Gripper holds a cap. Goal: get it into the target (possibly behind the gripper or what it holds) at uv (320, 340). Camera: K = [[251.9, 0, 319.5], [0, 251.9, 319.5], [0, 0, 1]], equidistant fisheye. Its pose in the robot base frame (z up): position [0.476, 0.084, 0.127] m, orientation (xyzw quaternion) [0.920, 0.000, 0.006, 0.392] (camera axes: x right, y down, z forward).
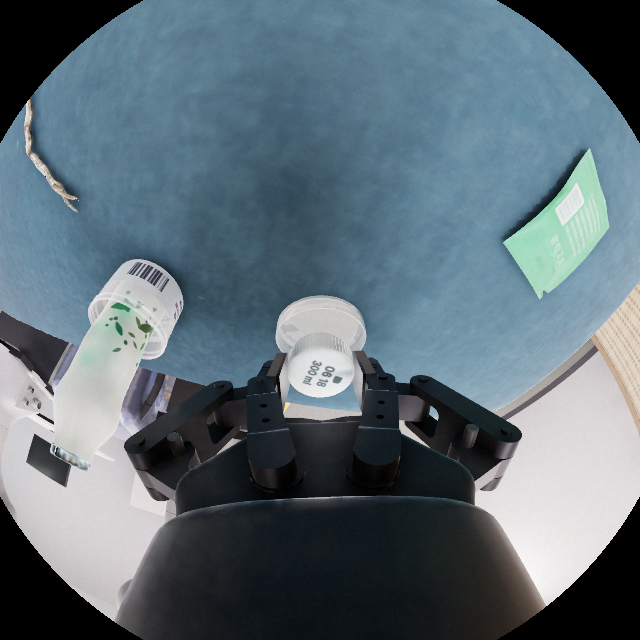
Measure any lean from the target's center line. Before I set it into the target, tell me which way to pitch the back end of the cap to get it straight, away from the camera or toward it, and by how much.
Away from the camera by 16.9°

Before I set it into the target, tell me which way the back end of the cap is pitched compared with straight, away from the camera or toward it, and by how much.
Toward the camera by 16.9°

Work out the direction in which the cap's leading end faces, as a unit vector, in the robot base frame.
[-0.01, -0.29, -0.96]

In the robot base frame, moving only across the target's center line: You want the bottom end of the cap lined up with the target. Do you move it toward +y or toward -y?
+y

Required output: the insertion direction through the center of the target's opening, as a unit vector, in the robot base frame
[0.00, 0.00, -1.00]

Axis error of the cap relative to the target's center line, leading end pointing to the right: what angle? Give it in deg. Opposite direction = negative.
-0.8

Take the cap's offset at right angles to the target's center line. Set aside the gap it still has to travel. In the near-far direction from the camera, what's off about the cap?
It's too far from the camera.

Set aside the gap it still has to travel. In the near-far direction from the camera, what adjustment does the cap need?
Move it nearer the camera.
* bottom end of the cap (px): [320, 357]
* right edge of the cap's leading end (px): [350, 356]
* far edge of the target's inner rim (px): [321, 365]
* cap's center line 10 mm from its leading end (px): [320, 367]
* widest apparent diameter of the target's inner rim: 88 px
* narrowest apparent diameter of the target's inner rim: 56 px
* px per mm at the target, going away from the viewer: 1.0
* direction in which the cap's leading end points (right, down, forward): [-0.02, -0.49, 0.87]
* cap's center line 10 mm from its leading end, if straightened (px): [320, 370]
